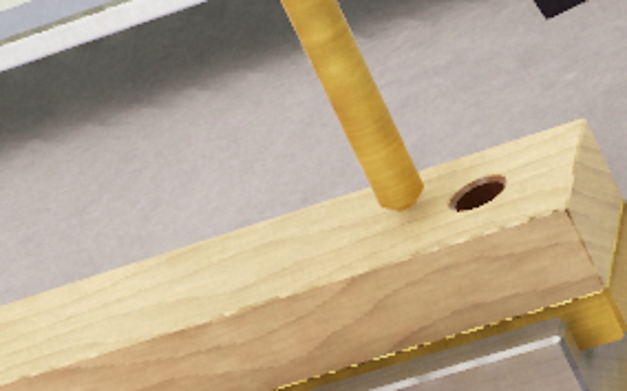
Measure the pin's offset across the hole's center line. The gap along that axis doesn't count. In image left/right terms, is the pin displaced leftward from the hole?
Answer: Yes
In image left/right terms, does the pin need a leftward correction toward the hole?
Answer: No
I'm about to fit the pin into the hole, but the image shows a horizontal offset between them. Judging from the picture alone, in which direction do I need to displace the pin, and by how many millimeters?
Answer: Right, 8 mm.
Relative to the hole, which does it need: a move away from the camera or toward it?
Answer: toward
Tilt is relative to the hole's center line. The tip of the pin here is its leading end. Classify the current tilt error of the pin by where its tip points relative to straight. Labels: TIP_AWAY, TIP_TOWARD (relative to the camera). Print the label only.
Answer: TIP_AWAY
